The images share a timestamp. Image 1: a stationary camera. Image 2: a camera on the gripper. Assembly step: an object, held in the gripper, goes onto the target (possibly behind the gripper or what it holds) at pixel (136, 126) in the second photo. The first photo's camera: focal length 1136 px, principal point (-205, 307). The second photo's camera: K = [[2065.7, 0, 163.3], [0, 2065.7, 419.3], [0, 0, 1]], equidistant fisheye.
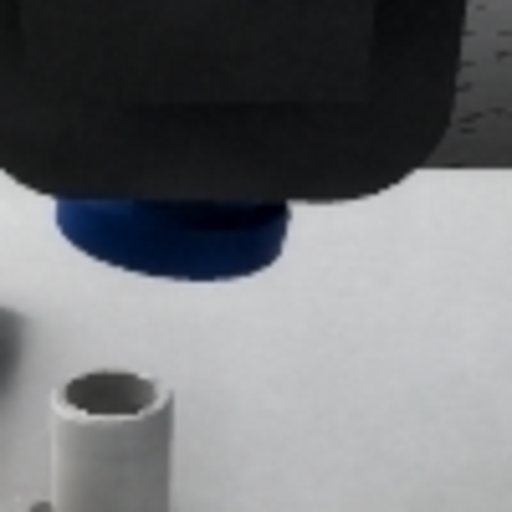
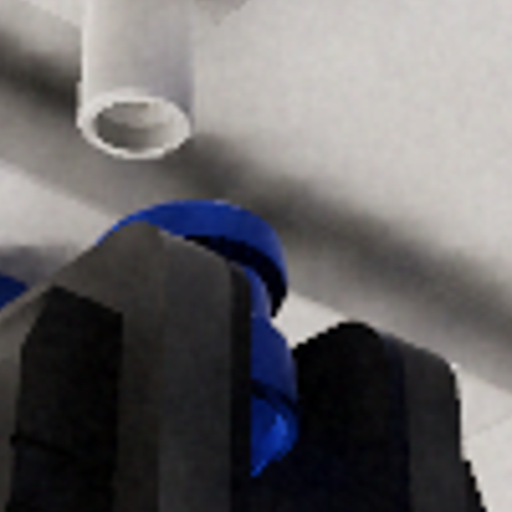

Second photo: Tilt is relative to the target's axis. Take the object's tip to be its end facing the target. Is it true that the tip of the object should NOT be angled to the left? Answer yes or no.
yes
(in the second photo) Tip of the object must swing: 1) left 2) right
2
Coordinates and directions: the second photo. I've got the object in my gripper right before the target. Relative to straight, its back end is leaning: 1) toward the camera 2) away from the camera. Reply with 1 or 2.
1
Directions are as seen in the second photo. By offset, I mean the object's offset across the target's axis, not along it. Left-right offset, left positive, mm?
-4 mm
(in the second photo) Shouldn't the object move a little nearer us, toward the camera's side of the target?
No
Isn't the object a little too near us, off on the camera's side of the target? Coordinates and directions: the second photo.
Yes
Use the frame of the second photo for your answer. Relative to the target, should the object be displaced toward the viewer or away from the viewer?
Away from the viewer
